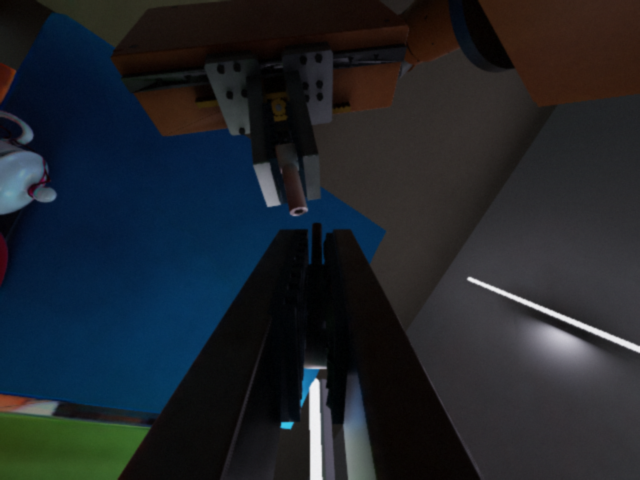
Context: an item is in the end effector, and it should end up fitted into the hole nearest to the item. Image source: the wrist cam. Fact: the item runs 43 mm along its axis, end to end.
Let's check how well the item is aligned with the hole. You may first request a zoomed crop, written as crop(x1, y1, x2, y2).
crop(260, 160, 390, 290)
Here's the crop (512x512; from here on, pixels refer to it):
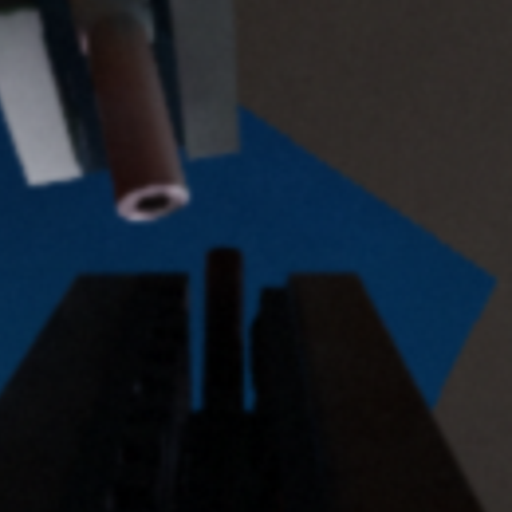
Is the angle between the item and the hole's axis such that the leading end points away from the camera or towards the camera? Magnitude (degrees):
2° away
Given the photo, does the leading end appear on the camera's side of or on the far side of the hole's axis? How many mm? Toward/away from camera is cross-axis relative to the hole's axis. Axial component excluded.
0 mm
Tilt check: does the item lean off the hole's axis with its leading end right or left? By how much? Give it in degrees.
11° right
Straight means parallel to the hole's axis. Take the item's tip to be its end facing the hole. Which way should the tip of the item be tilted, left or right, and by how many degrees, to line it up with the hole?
Left, 11 degrees
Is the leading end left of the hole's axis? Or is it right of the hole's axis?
Right
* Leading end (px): (224, 251)
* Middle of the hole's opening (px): (153, 201)
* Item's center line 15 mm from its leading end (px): (222, 421)
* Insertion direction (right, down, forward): [-0.18, -0.92, 0.33]
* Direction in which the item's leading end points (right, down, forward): [0.00, -0.93, 0.37]
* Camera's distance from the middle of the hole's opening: 7.9 cm
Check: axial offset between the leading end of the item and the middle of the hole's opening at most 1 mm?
No
